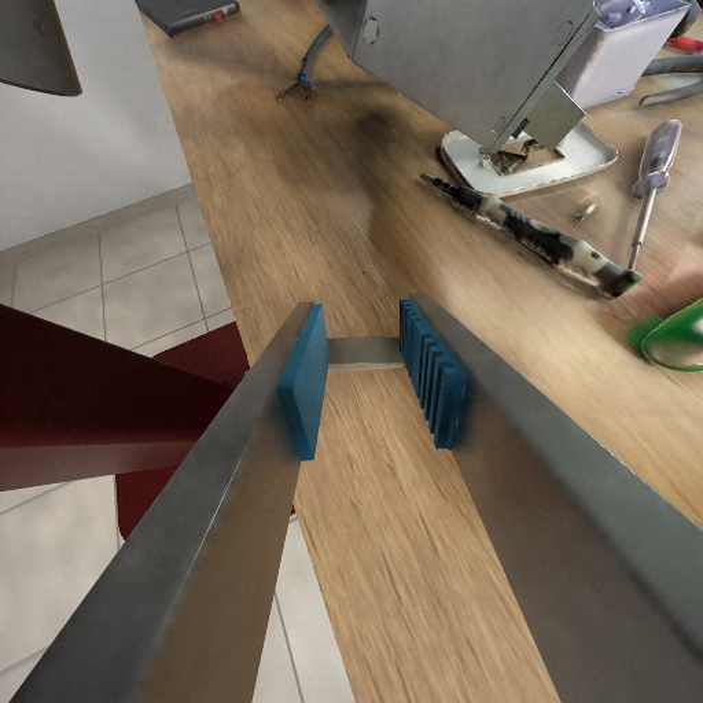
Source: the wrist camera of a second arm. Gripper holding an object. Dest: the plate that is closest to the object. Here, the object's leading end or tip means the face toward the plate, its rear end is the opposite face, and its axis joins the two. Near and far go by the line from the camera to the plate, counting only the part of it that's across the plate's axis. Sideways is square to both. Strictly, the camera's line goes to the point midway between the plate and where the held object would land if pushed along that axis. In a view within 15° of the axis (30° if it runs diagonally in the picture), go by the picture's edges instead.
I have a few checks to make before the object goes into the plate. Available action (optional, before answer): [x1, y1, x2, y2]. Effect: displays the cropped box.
[383, 10, 703, 330]
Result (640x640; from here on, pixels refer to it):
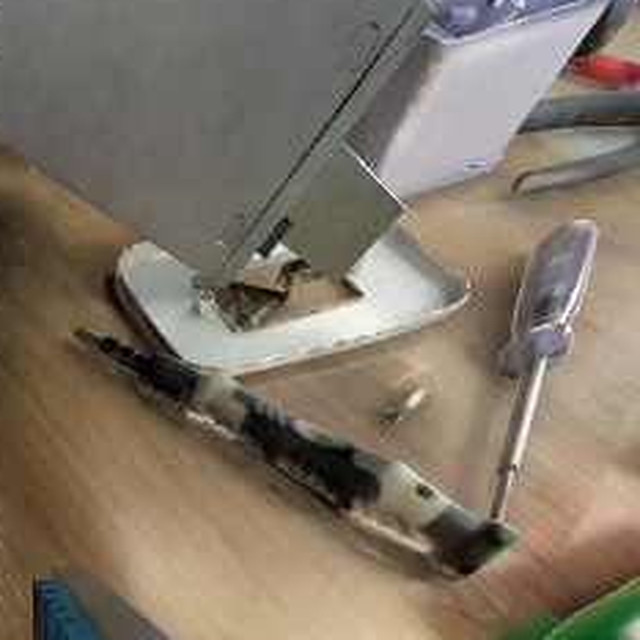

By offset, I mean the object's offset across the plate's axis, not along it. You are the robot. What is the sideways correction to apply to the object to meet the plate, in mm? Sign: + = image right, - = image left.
-8 mm

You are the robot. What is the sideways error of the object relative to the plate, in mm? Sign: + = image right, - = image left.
+8 mm

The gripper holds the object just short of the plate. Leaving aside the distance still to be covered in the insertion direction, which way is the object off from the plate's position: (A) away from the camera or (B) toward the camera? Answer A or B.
B

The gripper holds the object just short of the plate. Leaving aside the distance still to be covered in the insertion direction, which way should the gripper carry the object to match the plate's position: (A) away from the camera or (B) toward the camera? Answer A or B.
A

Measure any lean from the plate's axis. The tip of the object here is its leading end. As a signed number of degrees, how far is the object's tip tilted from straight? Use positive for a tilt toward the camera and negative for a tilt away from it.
-5°
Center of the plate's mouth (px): [283, 274]
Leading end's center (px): [306, 277]
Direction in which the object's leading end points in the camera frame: [0.22, 0.33, 0.92]
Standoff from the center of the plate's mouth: 0.9 cm
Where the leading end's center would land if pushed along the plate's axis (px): [291, 302]
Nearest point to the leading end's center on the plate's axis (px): [298, 248]
